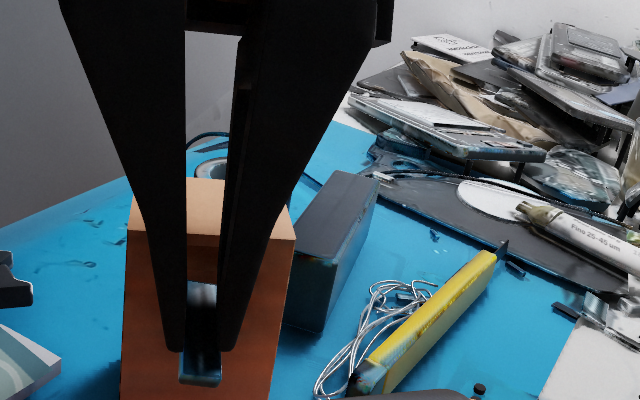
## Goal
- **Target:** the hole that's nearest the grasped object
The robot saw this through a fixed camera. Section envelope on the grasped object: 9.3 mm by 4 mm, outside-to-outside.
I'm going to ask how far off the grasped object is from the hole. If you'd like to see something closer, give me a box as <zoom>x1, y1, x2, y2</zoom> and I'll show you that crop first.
<zoom>110, 220, 290, 400</zoom>
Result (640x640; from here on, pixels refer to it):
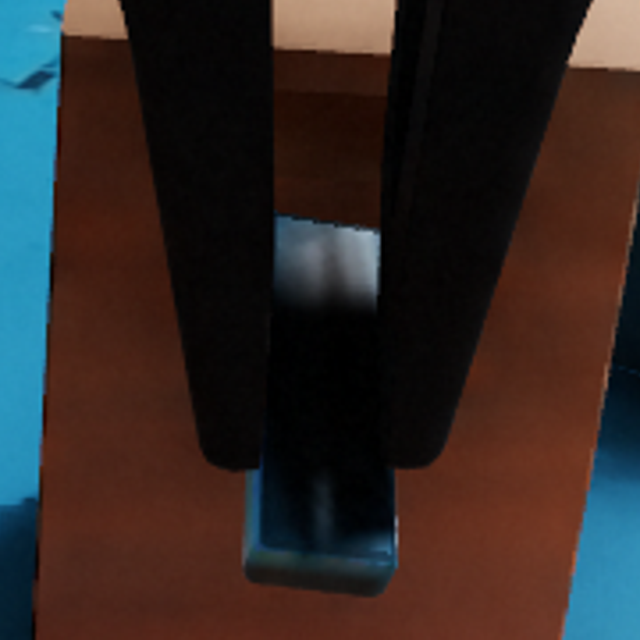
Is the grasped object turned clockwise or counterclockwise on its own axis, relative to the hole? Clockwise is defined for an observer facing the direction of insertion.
Clockwise
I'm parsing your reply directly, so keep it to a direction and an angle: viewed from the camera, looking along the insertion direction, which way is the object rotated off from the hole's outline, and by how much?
clockwise 11°
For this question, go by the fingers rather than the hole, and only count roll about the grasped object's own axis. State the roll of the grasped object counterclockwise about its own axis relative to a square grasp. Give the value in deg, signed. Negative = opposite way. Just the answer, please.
-13
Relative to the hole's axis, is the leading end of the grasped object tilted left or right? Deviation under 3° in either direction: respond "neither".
neither
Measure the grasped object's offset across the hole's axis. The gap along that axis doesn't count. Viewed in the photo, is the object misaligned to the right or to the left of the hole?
Left
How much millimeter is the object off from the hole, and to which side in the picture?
1.8 mm to the left
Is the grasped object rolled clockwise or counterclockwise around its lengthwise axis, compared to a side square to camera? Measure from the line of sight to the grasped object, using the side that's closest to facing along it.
Clockwise
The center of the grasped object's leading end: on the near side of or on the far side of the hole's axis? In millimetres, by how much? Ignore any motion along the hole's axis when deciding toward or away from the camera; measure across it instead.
1.7 mm to the far side
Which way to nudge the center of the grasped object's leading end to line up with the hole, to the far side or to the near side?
Near side
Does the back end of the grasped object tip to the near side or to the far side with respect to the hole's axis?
Far side
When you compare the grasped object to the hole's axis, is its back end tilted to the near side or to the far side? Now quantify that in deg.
13° to the far side
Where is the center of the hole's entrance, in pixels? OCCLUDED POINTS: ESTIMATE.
(343, 137)
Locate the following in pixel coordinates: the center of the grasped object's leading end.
(322, 233)
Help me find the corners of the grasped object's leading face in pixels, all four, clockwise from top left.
(265, 203), (393, 226), (377, 263), (250, 241)
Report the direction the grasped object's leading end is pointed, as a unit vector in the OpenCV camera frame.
[-0.14, -0.62, 0.77]
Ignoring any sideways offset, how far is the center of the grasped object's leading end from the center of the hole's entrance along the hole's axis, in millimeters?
10.3 mm
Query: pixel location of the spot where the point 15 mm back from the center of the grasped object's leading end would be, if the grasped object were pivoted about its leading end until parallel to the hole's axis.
(325, 360)
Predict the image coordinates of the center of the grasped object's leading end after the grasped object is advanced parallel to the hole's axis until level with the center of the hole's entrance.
(320, 158)
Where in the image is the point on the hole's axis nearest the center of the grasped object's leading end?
(347, 212)
